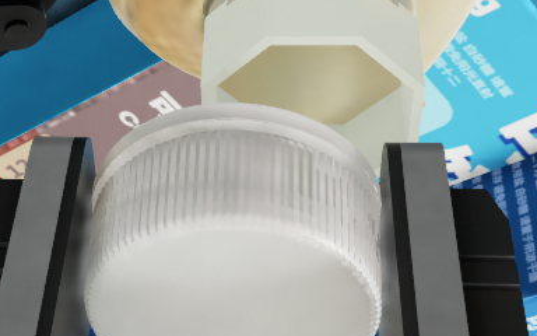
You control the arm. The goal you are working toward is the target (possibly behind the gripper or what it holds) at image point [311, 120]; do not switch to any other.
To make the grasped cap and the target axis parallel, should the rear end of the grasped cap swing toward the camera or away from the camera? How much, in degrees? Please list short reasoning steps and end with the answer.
If it were straight, the grasped cap would be seen about 47° from end-on
It's seen about 48° from end-on
Its rear end leans 48 - 47 = 1° away from the camera, so its leading end points toward the camera
Answer: 1° toward
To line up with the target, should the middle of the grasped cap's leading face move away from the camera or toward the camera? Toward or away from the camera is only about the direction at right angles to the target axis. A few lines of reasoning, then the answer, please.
Leading end at (235, 205), target at (311, 120)
Gap along the axis ≈ 14.2 mm
Pushed straight on, it lands at (237, 129)
Its miss has a component of 8.7 px away from the camera
Scale that way ≈ 5.38 px/mm
Offset = 8.7 / 5.38 = 1.6 mm
Answer: toward
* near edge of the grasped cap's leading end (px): (231, 100)
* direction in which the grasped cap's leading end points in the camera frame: [0.09, -0.71, 0.69]
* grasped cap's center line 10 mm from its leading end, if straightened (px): (233, 265)
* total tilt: 1°
